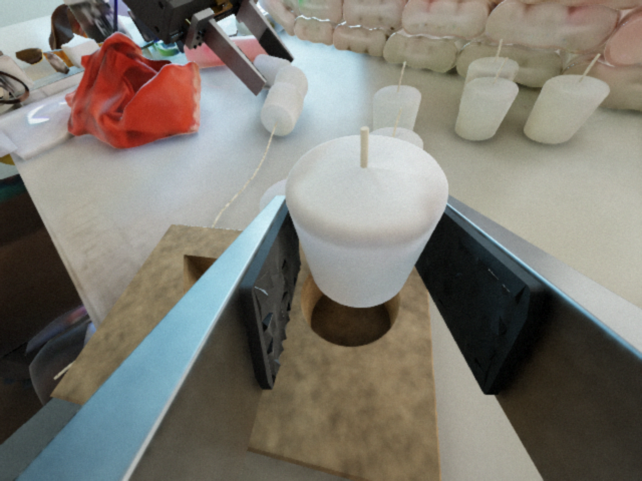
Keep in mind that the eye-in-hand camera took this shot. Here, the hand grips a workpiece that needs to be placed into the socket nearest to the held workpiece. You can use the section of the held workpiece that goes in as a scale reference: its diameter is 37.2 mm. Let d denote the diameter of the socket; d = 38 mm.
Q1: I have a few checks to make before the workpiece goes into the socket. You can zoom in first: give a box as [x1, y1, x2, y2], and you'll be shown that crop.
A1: [110, 90, 470, 450]
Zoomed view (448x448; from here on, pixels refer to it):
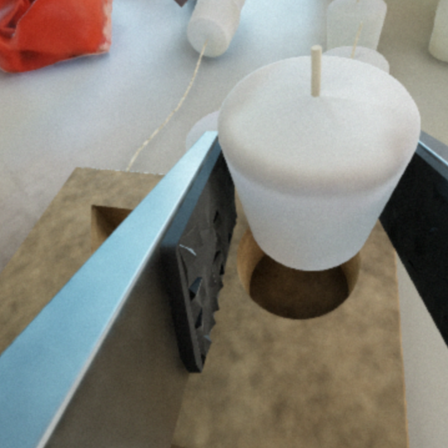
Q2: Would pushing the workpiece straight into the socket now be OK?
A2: Not yet. Shift the workpiece 3.4 mm left and 5.8 mm closer to the camera. Then slide it straight in.
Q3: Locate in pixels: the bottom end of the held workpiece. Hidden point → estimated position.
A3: [308, 217]
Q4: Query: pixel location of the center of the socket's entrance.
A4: [296, 255]
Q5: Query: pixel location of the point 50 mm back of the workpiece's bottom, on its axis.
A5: [318, 50]
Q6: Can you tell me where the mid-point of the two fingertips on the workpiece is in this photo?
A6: [307, 178]
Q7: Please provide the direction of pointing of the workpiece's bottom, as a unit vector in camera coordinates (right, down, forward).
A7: [0.08, 0.61, 0.79]
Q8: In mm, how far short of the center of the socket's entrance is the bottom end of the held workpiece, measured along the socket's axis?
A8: 13.0 mm
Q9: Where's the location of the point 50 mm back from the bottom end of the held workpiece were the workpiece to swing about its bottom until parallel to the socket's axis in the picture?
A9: [312, 53]
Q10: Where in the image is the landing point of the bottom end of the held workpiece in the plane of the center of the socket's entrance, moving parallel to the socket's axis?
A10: [307, 238]
